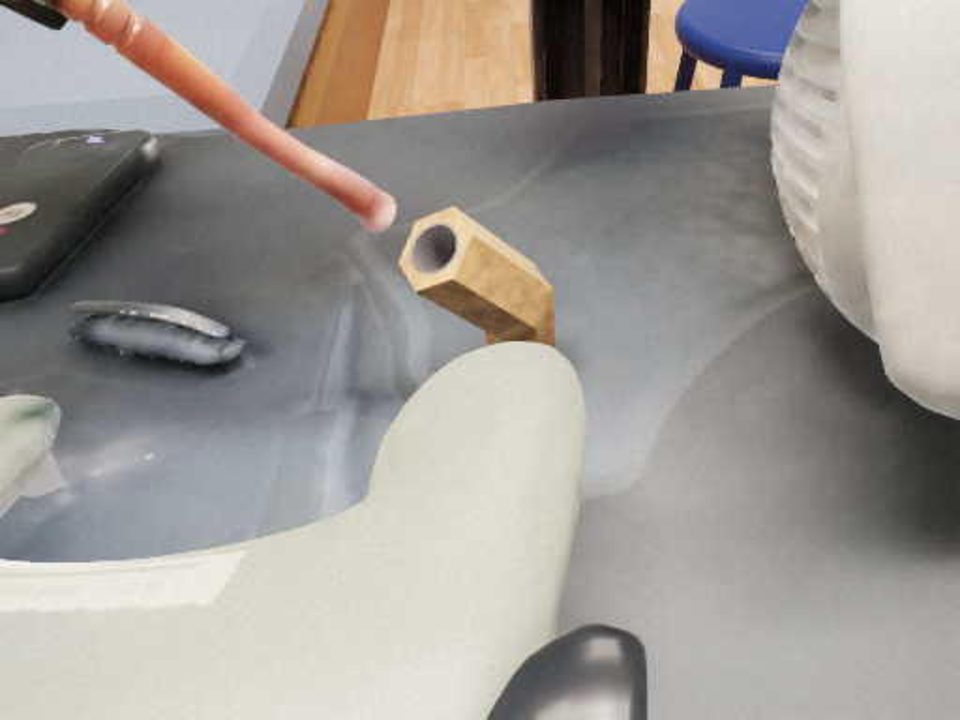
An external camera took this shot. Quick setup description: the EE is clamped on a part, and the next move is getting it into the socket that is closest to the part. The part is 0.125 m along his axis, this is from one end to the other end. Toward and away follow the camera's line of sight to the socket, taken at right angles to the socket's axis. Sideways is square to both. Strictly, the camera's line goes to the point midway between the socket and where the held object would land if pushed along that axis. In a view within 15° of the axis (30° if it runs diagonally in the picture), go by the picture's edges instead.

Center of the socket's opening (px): (434, 249)
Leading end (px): (383, 217)
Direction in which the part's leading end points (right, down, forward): [0.62, 0.39, 0.68]
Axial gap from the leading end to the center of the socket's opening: 20 mm
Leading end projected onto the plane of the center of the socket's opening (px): (433, 248)
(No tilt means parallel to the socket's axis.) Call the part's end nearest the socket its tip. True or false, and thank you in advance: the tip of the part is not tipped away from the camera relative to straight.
True
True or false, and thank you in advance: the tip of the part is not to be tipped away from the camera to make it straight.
False
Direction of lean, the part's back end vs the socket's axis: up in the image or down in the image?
Up
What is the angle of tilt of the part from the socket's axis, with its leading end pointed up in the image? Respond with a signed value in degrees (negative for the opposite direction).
-3
